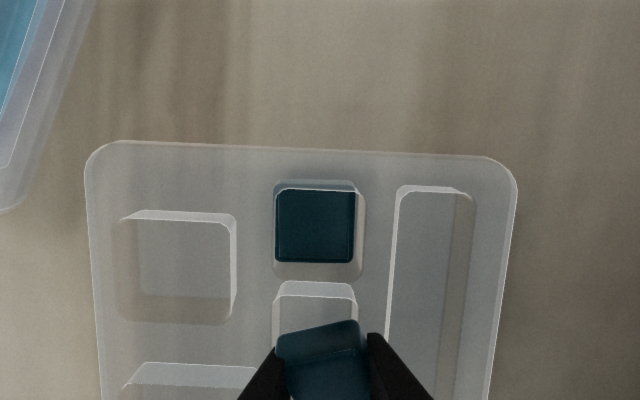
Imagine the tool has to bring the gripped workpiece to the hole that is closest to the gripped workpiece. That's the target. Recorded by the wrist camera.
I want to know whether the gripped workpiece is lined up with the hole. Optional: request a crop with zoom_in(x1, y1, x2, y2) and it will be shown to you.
zoom_in(200, 190, 410, 400)
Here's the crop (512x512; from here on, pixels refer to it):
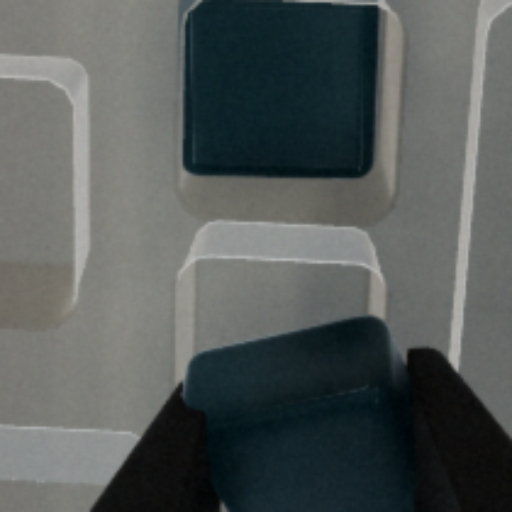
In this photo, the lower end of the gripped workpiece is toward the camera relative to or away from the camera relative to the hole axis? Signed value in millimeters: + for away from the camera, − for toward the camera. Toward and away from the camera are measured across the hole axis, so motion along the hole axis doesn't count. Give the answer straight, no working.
-0.6
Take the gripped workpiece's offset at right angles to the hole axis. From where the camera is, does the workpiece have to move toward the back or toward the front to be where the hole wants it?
back
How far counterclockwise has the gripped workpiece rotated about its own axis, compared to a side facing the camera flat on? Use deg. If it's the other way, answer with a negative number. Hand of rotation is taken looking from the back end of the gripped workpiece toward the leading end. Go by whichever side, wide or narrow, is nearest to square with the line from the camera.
+19
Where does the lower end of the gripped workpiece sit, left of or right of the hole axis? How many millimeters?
Right, 3.8 mm
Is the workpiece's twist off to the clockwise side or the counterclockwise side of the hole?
counterclockwise
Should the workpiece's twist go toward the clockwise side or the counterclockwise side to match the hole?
clockwise
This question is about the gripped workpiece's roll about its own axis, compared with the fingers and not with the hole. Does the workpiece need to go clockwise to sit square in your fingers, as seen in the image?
Yes
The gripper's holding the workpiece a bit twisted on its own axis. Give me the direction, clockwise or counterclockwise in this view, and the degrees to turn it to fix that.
Clockwise, 18°
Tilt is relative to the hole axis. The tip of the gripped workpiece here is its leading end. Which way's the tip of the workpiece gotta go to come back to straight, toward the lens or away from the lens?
Away
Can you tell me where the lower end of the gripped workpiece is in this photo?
x=314, y=392
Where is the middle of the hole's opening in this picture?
x=278, y=363
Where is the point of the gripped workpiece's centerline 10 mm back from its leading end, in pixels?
x=313, y=480
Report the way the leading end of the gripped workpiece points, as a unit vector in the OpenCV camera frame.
[0.03, -0.53, 0.85]
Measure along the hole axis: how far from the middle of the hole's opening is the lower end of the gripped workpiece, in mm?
6.3 mm
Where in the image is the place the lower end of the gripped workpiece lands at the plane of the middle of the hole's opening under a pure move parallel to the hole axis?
x=314, y=358
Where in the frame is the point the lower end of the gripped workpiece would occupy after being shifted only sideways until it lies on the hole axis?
x=276, y=396
